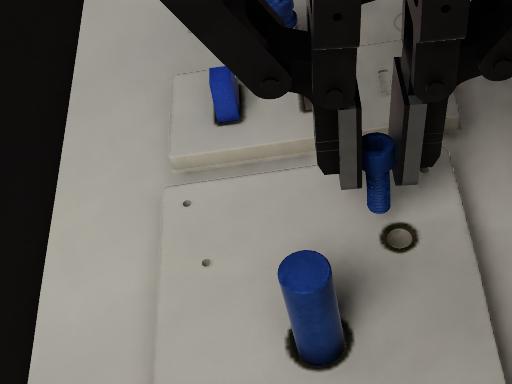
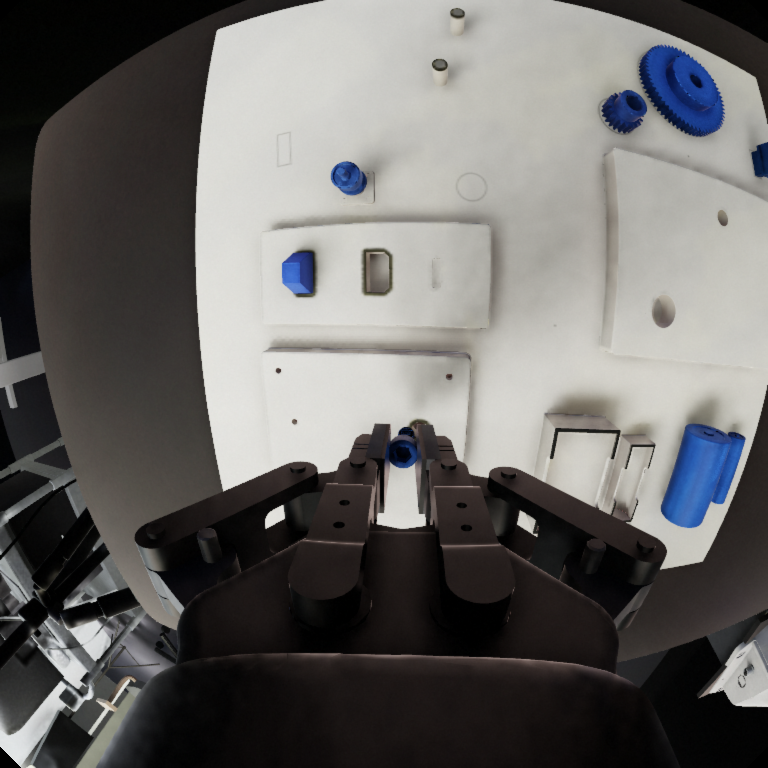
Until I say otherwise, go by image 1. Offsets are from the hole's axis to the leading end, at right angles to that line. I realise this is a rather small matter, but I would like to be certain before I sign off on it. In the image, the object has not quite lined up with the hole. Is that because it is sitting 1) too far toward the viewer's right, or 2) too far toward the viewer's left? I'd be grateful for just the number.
2
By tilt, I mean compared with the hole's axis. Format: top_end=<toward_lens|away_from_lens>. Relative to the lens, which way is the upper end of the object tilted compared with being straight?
top_end=away_from_lens
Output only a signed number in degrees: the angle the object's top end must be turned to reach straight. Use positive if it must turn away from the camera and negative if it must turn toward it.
-7
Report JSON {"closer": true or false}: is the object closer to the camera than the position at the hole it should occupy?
{"closer": false}
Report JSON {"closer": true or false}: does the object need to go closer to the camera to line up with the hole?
{"closer": true}
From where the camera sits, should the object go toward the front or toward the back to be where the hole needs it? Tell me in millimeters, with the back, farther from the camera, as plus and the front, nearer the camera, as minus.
-3.4 mm
